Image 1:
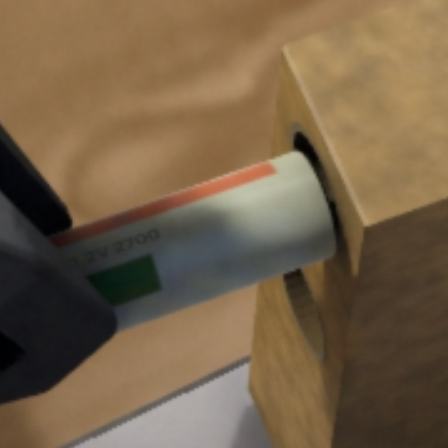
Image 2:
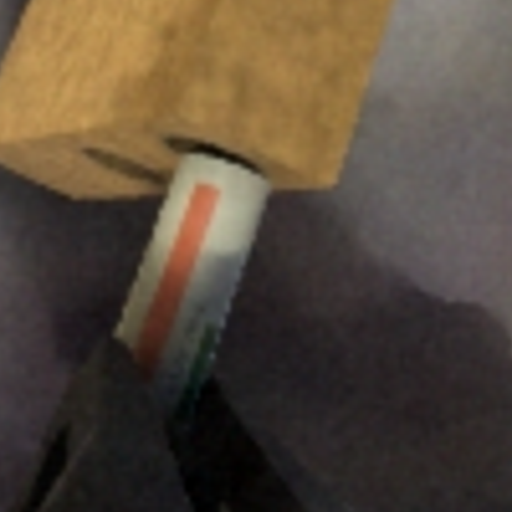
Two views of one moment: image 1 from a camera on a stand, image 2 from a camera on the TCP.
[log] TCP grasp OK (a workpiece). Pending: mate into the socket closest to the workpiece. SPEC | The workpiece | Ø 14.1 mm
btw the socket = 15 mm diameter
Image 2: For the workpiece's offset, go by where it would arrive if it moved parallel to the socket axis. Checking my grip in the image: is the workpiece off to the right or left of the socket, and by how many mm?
Right, 3 mm
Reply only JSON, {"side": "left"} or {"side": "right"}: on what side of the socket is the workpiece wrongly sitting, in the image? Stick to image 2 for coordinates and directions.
{"side": "right"}
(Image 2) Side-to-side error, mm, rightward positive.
3 mm
